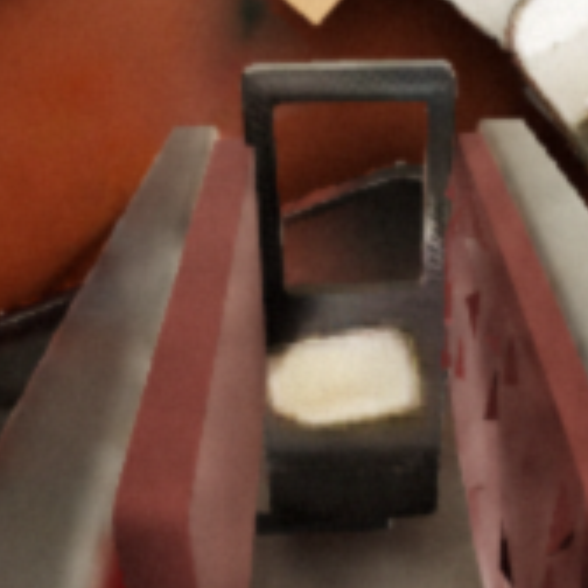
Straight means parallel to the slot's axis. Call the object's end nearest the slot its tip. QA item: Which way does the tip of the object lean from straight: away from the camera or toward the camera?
The tip leans 3.6° away from the camera.

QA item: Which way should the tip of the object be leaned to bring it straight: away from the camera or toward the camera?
The tip should be leaned 3.6° toward the camera.

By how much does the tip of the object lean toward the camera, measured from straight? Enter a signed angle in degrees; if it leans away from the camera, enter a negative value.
-3.6°

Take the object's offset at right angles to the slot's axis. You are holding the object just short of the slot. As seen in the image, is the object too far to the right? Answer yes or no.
Yes

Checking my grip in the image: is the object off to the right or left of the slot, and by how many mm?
Right, 5.2 mm

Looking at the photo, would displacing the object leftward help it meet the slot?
Yes
